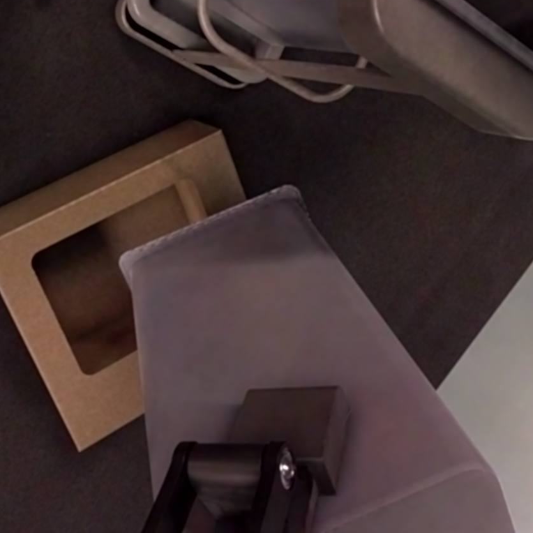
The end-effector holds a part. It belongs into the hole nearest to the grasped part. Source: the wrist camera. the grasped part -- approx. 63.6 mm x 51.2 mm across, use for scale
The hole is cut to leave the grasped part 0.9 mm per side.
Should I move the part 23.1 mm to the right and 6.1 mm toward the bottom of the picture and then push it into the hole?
No. That move goes the wrong way. Tilt the part's rear end 14 deg to the right and 6 deg toward the top of the picture, pivoting on its leading end. Shift the part 23.1 mm to the left and 6.1 mm toward the bottom of the picture. Then push it straight in.
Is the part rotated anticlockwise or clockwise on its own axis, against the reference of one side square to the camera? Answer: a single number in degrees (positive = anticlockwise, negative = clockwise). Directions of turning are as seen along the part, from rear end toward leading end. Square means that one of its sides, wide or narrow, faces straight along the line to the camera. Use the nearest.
1
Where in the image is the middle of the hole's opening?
(138, 276)
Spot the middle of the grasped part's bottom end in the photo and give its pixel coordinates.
(232, 281)
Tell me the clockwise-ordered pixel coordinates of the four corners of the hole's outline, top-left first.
(26, 256), (191, 174), (236, 293), (85, 379)
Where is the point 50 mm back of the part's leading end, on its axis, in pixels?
(267, 371)
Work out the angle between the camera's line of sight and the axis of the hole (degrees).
27 deg
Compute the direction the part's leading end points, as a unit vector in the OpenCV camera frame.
[-0.13, -0.25, 0.96]
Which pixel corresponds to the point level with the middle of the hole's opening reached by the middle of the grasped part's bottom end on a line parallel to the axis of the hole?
(196, 252)
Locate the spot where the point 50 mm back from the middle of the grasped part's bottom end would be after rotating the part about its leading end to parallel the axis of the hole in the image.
(311, 347)
